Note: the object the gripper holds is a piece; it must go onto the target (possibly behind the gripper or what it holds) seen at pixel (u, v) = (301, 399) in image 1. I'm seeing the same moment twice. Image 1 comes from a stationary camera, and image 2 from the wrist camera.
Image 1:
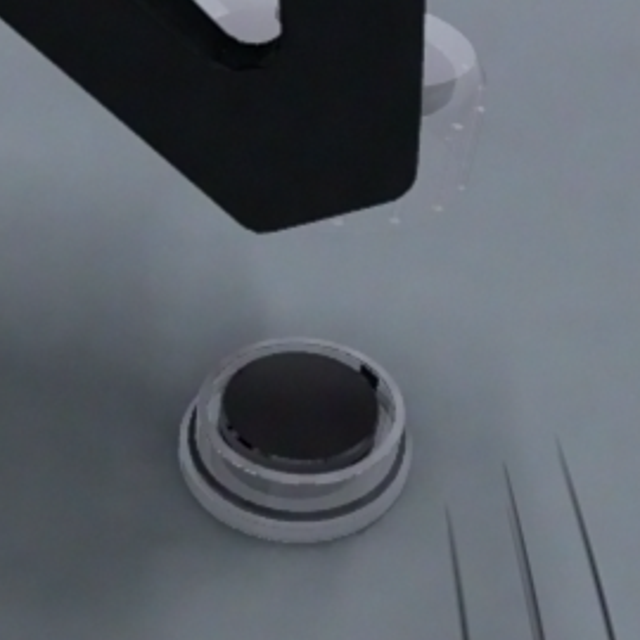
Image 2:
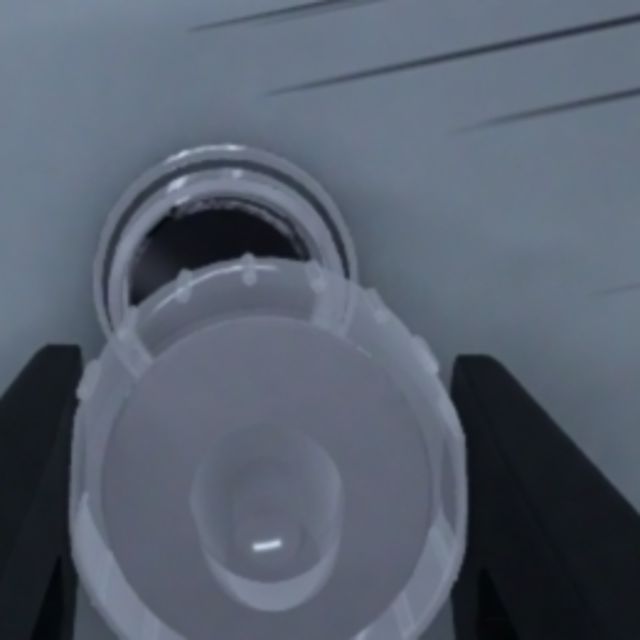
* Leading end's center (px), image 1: (313, 148)
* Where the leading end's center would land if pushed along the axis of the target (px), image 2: (245, 309)
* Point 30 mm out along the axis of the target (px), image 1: (325, 186)
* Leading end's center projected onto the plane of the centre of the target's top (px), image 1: (287, 412)
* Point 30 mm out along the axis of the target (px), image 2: (228, 404)
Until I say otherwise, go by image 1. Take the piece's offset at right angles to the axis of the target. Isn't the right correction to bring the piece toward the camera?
No
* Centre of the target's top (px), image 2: (220, 298)
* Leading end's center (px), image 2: (262, 445)
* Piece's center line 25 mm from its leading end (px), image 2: (273, 571)
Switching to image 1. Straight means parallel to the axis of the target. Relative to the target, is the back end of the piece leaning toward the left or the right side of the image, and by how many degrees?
Toward the right side, 6 degrees
